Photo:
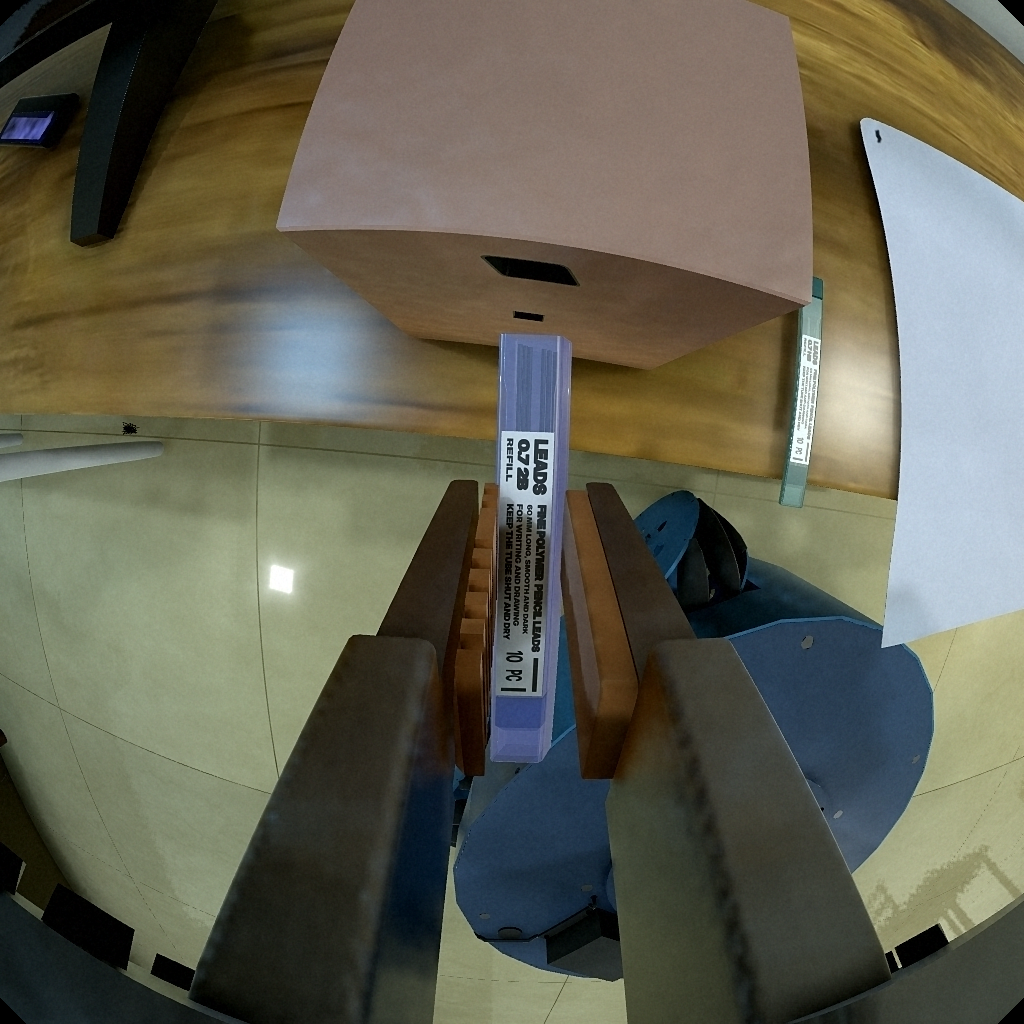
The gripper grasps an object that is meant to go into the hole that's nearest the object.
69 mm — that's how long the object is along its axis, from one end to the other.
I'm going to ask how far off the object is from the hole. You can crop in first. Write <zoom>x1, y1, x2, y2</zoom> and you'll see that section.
<zoom>280, 230, 730, 680</zoom>
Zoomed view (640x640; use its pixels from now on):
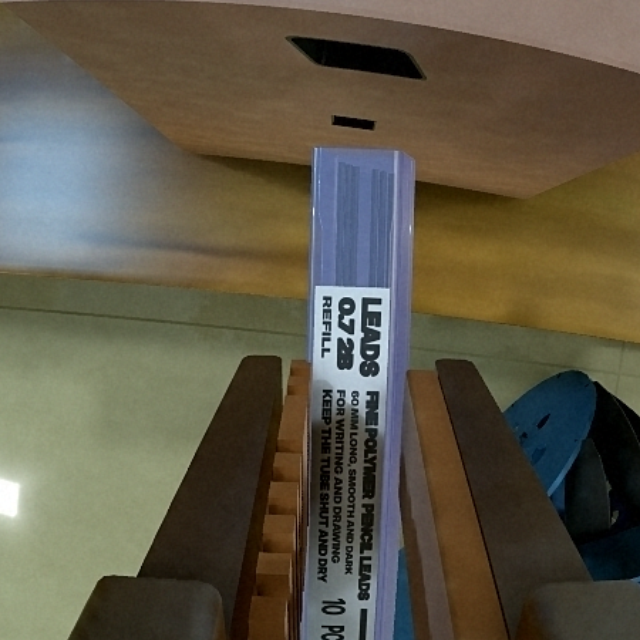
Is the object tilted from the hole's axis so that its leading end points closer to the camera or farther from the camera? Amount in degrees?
1° farther
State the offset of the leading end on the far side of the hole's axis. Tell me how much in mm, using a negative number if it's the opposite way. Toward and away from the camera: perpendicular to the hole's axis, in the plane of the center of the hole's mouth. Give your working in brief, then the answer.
Leading end at (365, 152), hole at (359, 58)
Gap along the axis ≈ 9.5 mm
Pushed straight in, it lands at (377, 66)
Its miss has a component of 5.9 px farther from the camera
Scale that way ≈ 3.01 px/mm
Offset = 5.9 / 3.01 = 2.0 mm
Answer: 2.0
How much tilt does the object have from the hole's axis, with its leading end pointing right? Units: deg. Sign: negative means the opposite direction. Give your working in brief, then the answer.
Leading end at (365, 152)
50 mm back along its center line: (349, 616)
If it were straight, that would be at (302, 610)
The difference has a component of 47.4 px right
At about 8.89 px/mm, that's 47.4 / 8.89 = 5.3 mm
Its rear end leans asin(5.3 / 50) = 6° that way, so its leading end points left
Answer: -6
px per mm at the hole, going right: 10.0
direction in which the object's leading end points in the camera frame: [0.03, -0.99, -0.16]
